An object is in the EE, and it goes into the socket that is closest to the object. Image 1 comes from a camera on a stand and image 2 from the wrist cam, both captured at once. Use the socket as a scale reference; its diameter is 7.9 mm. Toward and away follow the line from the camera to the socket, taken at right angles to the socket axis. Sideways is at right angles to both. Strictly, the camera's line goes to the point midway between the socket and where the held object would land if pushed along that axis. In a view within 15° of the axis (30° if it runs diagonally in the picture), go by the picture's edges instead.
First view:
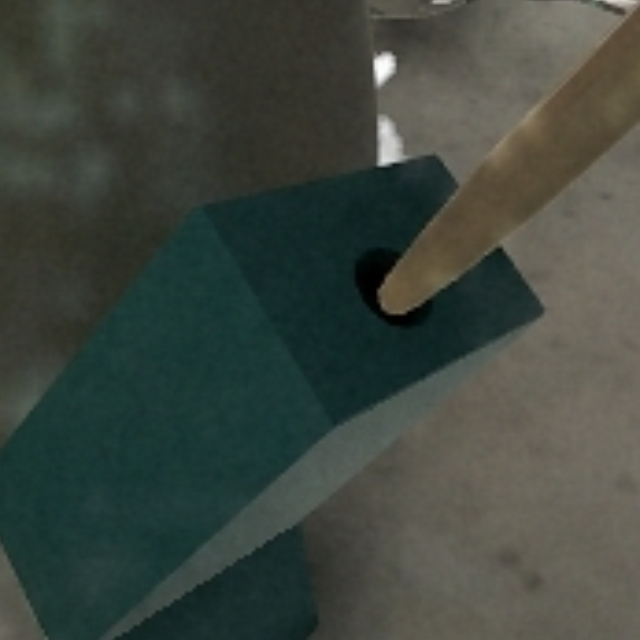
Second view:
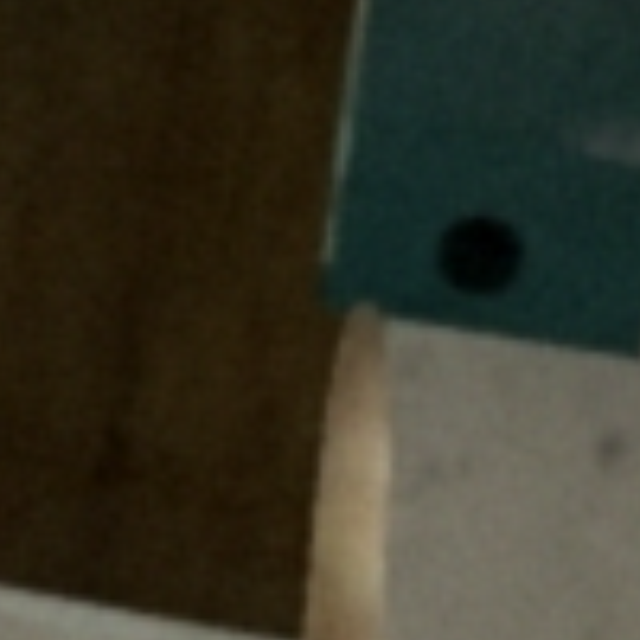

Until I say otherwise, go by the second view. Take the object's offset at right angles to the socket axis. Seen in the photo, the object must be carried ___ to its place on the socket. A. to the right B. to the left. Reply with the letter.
A
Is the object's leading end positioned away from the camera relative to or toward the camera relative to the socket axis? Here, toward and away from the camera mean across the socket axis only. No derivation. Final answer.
away
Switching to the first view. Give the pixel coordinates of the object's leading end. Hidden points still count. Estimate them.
(388, 304)
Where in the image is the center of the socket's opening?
(394, 286)
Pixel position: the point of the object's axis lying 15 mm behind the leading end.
(517, 181)
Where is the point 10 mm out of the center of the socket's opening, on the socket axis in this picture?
(463, 219)
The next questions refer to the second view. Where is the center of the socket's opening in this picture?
(480, 256)
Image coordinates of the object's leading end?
(365, 311)
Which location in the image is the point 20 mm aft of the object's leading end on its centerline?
(356, 437)
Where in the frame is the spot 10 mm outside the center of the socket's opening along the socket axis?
(478, 314)
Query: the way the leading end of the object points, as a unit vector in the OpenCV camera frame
[-0.02, -0.54, 0.84]
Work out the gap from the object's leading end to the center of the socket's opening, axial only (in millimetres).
7
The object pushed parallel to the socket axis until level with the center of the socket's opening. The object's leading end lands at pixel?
(369, 270)
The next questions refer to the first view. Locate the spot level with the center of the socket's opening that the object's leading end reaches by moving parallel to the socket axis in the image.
(335, 355)
